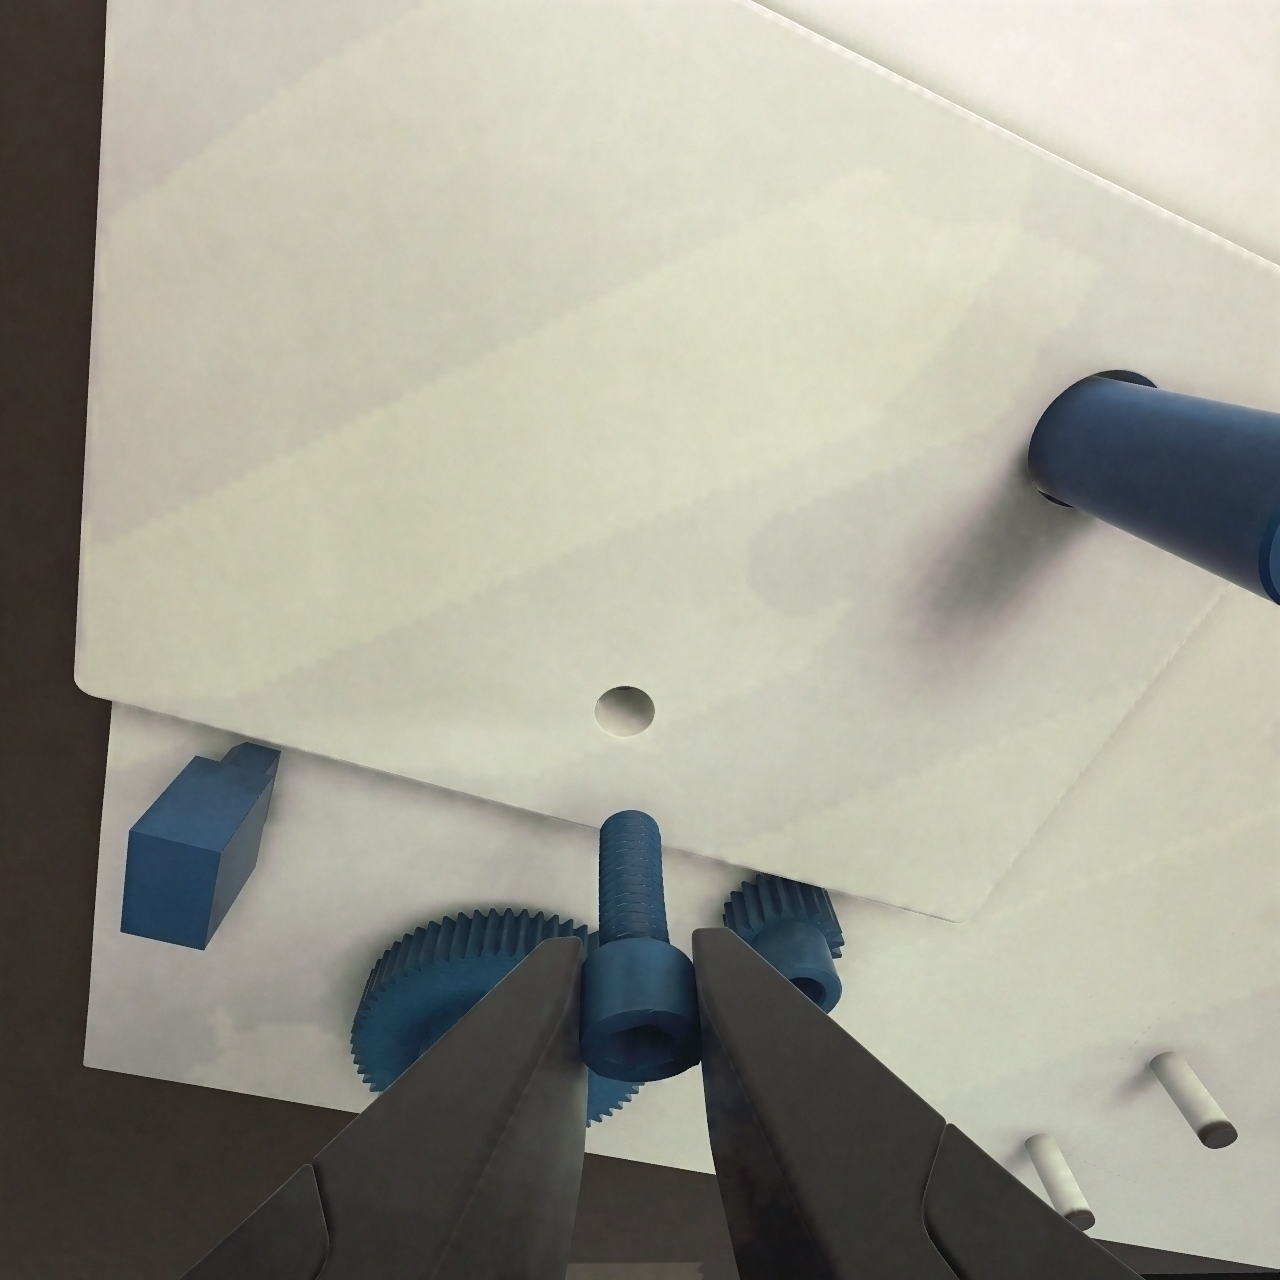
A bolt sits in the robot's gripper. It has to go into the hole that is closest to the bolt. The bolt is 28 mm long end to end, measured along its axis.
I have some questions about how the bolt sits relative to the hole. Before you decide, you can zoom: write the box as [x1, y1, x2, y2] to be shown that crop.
[370, 600, 890, 1120]
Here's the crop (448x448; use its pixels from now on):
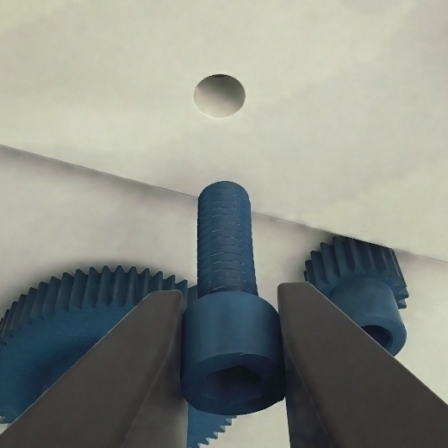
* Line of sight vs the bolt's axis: 46°
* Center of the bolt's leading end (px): (223, 200)
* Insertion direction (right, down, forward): [-0.04, -0.45, 0.89]
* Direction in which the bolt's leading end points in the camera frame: [-0.05, -0.51, 0.86]
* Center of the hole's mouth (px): (219, 96)
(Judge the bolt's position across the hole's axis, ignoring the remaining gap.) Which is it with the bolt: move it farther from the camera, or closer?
Move it closer to the camera, 6 mm.
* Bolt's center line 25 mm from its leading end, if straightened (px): (230, 351)
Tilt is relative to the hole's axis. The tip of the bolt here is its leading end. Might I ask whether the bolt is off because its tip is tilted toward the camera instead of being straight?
Yes
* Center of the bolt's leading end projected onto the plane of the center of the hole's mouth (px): (220, 123)
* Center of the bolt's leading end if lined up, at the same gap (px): (222, 171)
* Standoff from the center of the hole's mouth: 20 mm
